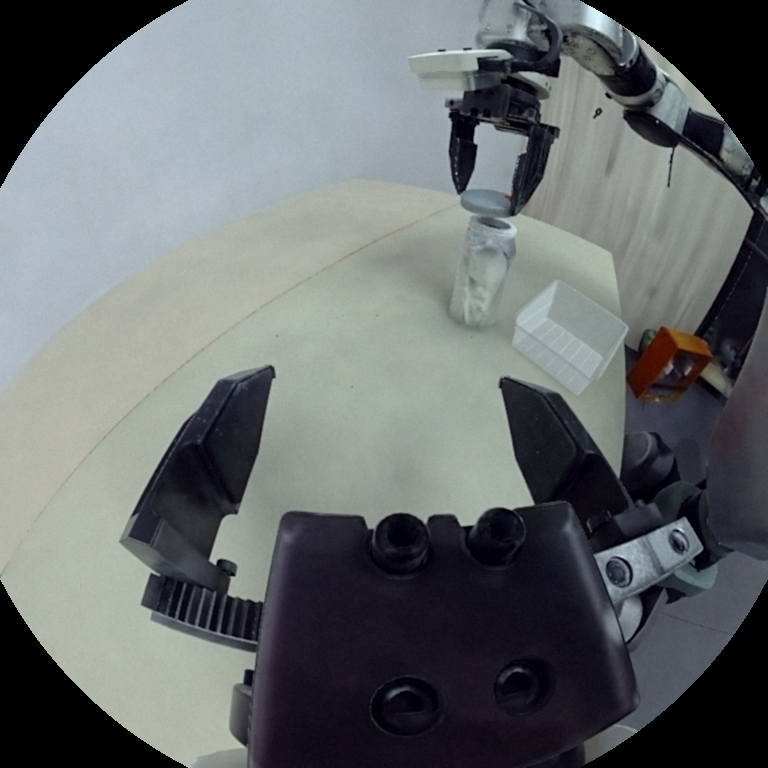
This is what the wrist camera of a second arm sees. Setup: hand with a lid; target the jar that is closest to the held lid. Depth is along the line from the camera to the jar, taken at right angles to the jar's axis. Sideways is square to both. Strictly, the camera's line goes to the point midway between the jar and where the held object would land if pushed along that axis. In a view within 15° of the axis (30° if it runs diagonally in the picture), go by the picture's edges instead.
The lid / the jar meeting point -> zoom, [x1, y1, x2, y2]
[430, 150, 540, 260]
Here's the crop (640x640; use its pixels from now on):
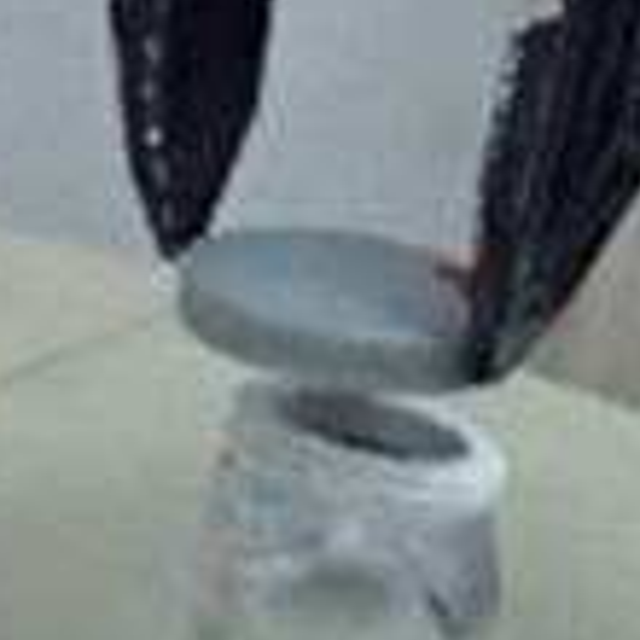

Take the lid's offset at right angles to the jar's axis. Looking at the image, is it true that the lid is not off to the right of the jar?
Yes

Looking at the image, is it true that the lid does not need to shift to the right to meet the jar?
No

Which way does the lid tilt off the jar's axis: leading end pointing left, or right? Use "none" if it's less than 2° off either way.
Right

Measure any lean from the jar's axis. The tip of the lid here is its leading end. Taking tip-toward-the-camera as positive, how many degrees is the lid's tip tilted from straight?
-8 degrees

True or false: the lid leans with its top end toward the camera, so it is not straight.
True

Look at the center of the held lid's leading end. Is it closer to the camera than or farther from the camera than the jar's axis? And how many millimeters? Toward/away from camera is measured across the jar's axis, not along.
Can't tell exactly from this view: somewhere between 12.0 mm closer and 3.0 mm farther. I'd look again from closer, or from another side.

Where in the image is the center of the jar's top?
[369, 420]

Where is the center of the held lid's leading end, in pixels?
[345, 329]

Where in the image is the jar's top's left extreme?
[231, 388]

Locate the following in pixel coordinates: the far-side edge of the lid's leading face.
[355, 278]

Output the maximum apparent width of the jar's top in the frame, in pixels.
281 px

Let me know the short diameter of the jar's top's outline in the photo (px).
71 px

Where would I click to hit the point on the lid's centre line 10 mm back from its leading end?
[351, 269]

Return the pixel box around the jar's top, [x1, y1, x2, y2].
[232, 375, 504, 473]

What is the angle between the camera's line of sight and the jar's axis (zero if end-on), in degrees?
74°

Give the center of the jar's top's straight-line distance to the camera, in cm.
28.8 cm

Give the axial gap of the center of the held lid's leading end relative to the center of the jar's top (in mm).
16.2 mm

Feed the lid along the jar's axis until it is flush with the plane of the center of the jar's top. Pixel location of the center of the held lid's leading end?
[327, 426]

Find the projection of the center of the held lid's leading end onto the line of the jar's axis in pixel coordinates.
[387, 326]
